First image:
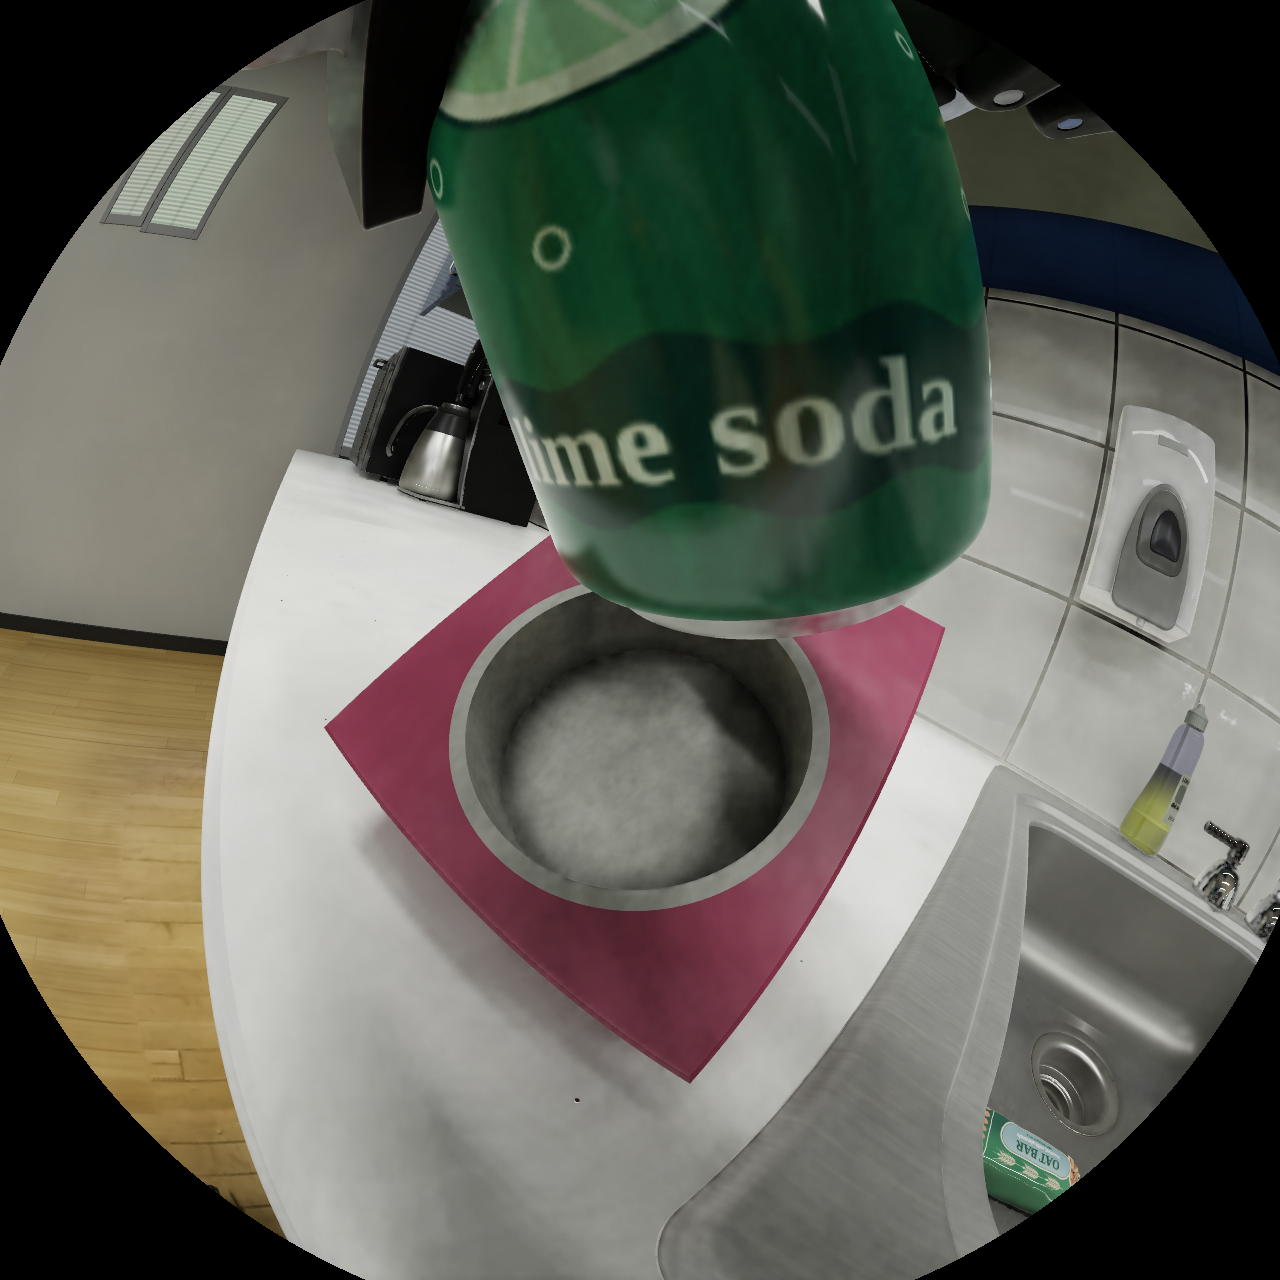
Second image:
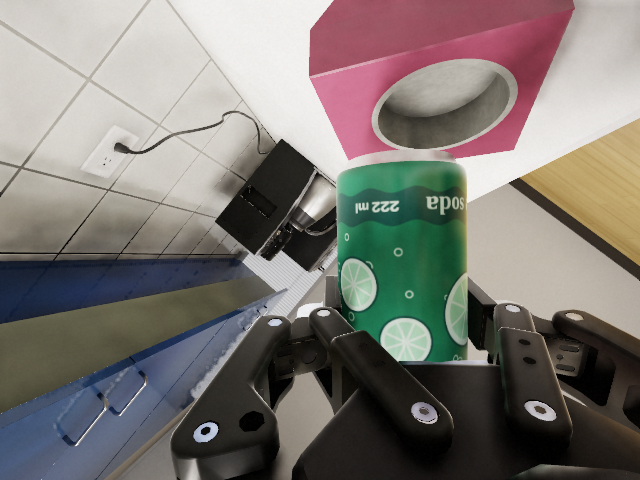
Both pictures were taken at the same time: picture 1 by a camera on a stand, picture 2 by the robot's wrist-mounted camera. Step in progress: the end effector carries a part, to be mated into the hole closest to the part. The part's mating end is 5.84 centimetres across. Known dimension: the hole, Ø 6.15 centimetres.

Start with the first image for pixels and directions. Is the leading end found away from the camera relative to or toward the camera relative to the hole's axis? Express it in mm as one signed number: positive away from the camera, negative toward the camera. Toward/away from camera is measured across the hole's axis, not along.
12.6
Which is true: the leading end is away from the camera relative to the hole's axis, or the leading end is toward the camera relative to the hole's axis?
away
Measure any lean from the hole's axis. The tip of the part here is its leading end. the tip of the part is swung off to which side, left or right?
right
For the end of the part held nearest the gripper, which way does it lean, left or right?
left
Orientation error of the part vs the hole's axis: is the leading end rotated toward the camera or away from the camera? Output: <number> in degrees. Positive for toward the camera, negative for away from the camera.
13
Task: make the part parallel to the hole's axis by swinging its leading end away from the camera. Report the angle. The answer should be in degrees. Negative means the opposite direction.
13
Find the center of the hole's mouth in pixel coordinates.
[635, 710]
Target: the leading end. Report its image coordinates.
[775, 537]
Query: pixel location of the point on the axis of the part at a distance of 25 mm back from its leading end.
[744, 360]
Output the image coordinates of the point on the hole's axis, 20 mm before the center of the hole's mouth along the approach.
[626, 636]
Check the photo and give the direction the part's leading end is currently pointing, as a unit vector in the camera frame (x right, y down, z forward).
[0.26, 0.78, 0.57]
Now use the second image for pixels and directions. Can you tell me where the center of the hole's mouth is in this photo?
[439, 114]
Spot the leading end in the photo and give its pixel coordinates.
[398, 161]
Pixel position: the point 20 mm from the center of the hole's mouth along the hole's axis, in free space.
[443, 149]
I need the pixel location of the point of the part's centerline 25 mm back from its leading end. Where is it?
[398, 214]
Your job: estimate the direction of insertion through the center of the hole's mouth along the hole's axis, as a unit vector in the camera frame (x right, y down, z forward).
[0.01, -0.96, 0.29]
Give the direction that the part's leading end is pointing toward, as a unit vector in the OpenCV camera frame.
[-0.02, -1.00, -0.03]
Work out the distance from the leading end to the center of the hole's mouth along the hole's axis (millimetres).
28.9
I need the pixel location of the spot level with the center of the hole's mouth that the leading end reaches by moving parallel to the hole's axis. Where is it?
[394, 109]
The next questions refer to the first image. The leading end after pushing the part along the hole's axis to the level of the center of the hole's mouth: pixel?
[751, 659]
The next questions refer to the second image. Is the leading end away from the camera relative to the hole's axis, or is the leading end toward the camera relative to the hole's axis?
toward
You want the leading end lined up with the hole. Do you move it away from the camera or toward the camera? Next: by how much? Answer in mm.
11.2 mm away
